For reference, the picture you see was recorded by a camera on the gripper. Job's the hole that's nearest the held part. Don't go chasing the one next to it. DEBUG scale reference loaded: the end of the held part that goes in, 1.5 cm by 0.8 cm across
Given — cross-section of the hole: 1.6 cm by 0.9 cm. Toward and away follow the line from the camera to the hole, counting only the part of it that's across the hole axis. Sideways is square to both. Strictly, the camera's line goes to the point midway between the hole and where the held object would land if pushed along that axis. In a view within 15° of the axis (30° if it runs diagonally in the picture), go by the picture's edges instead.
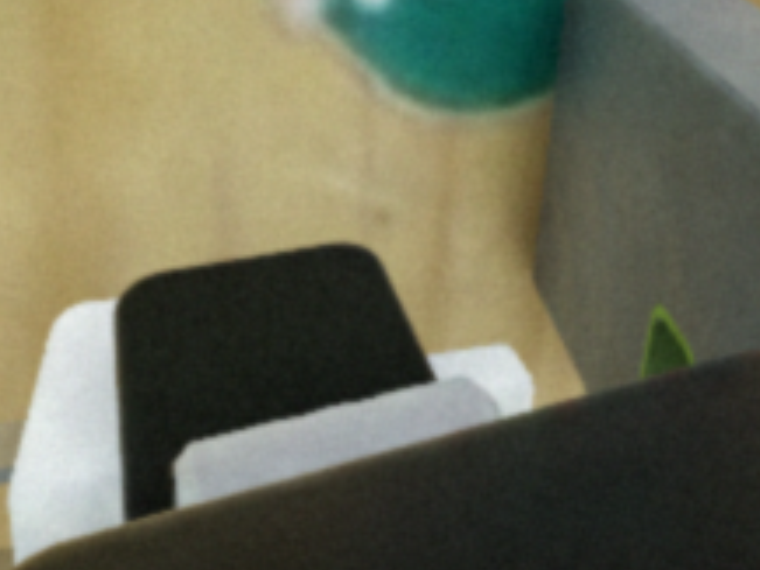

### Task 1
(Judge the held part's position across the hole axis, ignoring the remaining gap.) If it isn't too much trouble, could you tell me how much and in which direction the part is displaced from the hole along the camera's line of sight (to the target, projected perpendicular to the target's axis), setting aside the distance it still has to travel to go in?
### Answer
2 mm toward the camera
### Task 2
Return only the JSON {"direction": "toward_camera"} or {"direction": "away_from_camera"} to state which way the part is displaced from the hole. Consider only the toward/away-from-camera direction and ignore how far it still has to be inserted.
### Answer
{"direction": "toward_camera"}
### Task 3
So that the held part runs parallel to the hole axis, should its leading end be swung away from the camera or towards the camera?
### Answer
Towards
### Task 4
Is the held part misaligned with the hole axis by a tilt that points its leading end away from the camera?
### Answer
Yes
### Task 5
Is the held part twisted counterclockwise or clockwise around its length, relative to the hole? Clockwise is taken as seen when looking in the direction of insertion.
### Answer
Counterclockwise
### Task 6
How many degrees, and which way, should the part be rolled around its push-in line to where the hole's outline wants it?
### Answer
9° clockwise.
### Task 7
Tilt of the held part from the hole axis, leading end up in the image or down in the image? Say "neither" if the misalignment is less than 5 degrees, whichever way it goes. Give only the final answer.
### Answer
neither
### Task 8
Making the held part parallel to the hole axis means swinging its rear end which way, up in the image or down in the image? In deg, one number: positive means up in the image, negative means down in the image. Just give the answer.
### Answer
1
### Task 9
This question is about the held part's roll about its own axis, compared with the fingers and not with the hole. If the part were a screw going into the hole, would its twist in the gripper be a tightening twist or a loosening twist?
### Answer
It would be a loosening twist of 10 degrees.
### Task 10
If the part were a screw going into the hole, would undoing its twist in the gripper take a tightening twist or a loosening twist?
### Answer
It would take a tightening twist of 10 degrees.
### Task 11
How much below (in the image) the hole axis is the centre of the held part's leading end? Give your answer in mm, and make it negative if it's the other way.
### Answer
0
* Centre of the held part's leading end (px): (520, 420)
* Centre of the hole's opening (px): (662, 391)
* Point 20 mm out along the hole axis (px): (489, 421)
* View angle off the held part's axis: 71 degrees
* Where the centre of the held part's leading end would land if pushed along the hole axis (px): (671, 393)
